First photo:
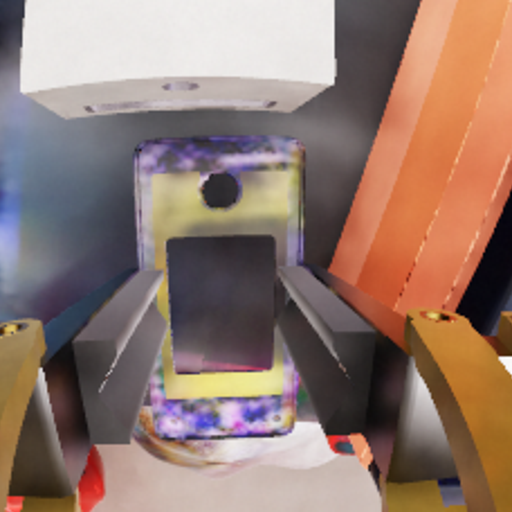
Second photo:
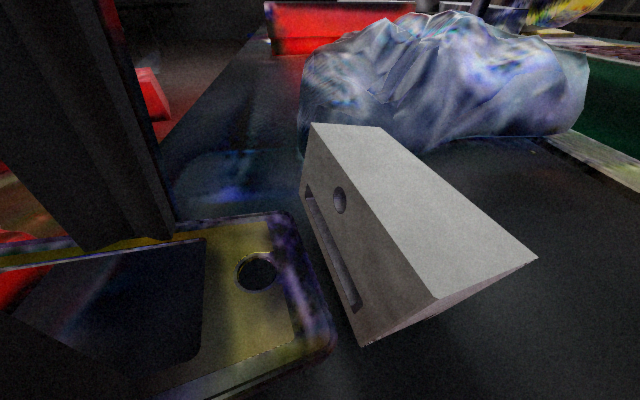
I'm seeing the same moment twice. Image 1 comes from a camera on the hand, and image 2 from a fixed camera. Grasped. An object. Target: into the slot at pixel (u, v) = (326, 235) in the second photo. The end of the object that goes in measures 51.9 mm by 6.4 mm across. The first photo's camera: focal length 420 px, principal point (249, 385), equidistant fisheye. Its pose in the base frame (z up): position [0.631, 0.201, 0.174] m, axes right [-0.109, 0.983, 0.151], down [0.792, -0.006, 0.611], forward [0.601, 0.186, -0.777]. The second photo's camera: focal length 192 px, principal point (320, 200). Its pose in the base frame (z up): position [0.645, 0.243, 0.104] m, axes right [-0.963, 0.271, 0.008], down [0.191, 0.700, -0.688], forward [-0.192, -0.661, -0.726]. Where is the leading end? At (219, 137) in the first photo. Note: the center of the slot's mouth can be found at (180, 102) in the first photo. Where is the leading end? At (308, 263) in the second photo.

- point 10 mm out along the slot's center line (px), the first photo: (180, 133)
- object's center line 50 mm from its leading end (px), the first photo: (222, 293)
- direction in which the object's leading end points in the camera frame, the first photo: [0.00, -0.90, -0.44]
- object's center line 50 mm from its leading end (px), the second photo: (116, 311)
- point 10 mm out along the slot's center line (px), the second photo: (303, 239)
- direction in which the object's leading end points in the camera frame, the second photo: [0.91, -0.10, 0.39]
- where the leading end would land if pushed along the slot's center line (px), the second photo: (339, 256)
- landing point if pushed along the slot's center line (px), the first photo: (219, 100)
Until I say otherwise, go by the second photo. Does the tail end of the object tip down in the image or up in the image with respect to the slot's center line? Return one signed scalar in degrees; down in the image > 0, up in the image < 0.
+1
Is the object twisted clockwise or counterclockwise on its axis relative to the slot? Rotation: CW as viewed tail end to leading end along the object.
counterclockwise
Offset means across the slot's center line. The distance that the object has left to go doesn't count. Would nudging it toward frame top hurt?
No
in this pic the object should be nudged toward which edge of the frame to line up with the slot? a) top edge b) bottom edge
a
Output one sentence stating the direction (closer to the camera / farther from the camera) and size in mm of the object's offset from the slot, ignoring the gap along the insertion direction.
The object is 8.3 mm closer to the camera.
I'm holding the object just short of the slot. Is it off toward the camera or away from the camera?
It's off toward the camera.
